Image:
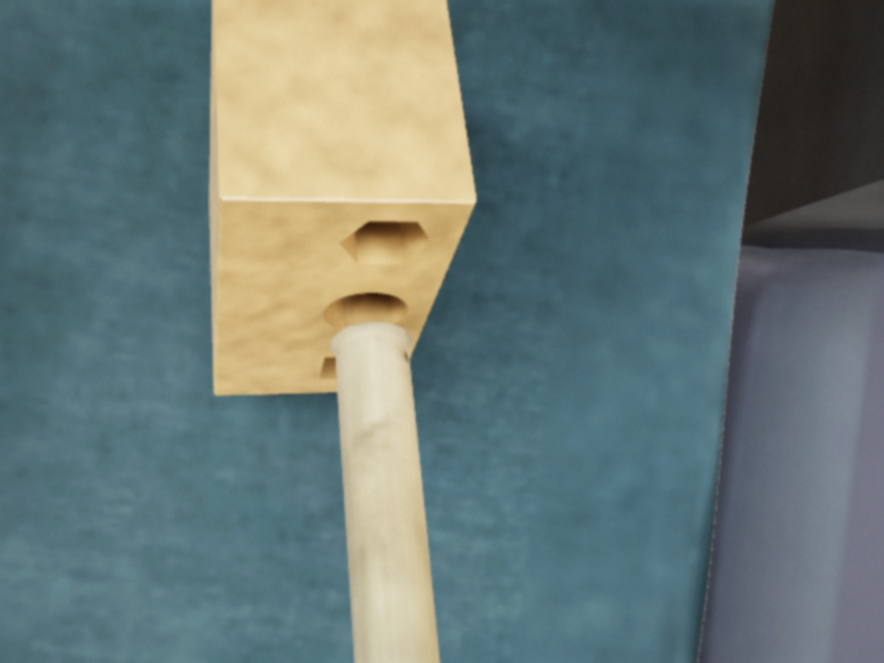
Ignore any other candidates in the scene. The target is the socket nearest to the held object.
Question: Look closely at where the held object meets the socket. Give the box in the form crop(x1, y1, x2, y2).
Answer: crop(190, 210, 580, 600)
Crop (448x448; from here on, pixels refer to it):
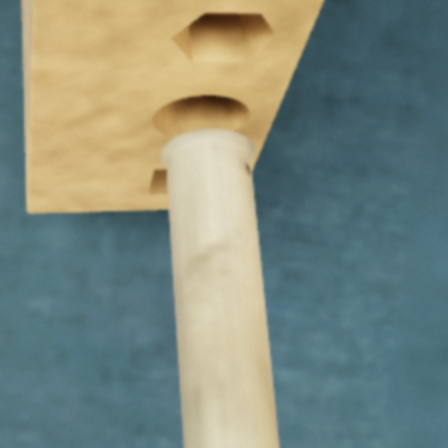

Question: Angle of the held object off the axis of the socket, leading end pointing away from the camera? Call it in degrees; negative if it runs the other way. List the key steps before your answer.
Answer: Leading end at (207, 153)
30 mm back along its center line: (219, 307)
If it were straight, that would be at (223, 314)
The difference has a component of 5.7 px toward the camera
At about 1.78 px/mm, that's 5.7 / 1.78 = 3.2 mm
Its rear end leans asin(3.2 / 30) = 6° that way, so its leading end points away from the camera
So: 6

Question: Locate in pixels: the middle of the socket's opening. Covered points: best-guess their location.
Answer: (201, 118)

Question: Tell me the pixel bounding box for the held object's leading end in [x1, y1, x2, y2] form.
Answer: [160, 128, 254, 177]

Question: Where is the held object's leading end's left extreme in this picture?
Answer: (160, 157)

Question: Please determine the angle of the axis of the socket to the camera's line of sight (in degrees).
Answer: 64

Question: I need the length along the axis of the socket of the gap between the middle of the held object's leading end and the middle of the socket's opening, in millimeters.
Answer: 7.1

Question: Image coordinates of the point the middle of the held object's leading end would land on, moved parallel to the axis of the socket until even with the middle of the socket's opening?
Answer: (204, 118)

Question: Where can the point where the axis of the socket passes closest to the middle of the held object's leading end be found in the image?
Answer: (204, 153)
